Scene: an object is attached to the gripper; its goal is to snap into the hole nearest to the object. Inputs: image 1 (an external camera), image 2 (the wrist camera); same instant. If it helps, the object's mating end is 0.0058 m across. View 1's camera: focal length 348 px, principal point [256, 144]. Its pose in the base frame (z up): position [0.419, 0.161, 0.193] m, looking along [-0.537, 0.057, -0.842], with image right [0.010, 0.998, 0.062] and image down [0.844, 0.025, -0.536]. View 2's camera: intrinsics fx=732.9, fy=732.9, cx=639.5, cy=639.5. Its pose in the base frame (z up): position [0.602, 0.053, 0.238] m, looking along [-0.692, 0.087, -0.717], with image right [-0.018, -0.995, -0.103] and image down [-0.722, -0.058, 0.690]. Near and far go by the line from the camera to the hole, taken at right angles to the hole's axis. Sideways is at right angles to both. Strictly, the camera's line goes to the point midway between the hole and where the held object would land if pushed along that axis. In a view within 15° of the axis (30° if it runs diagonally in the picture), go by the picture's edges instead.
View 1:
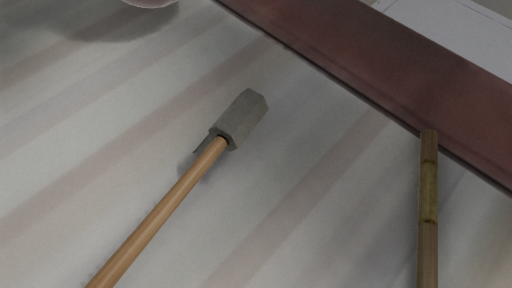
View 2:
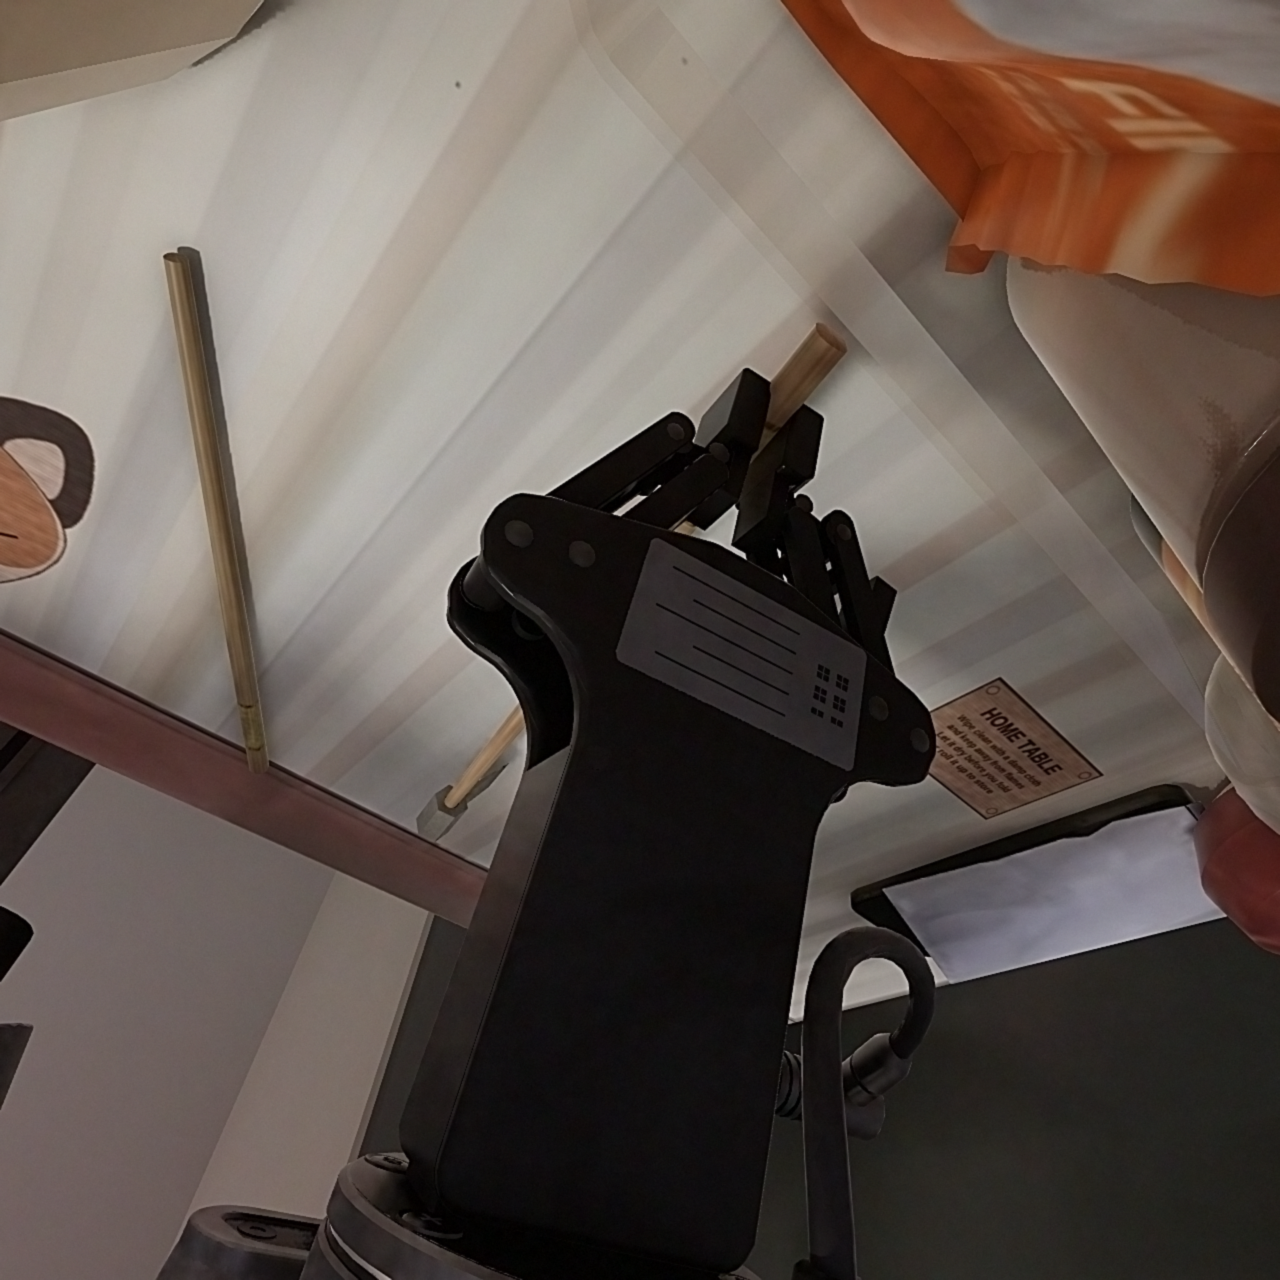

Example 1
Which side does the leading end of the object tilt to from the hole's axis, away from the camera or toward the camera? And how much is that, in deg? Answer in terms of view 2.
4 deg away

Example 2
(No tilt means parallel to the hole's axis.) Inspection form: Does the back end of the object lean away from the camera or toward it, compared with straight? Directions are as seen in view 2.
The back end leans 4° toward the camera.

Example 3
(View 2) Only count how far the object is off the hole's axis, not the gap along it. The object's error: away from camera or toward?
Toward the camera.
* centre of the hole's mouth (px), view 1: [222, 139]
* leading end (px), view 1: [222, 140]
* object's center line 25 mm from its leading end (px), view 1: [184, 185]
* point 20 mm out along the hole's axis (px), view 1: [193, 175]
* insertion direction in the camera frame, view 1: [0.52, -0.70, 0.48]
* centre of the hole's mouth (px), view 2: [451, 800]
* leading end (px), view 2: [450, 801]
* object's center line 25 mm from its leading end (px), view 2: [470, 777]
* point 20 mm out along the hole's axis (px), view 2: [469, 779]
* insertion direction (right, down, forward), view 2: [-0.52, 0.58, 0.63]
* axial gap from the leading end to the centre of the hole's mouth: 1 mm
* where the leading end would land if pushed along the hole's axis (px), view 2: [449, 803]
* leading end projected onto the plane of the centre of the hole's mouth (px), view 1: [223, 138]

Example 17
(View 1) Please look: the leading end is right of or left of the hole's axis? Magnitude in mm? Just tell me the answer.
0 mm
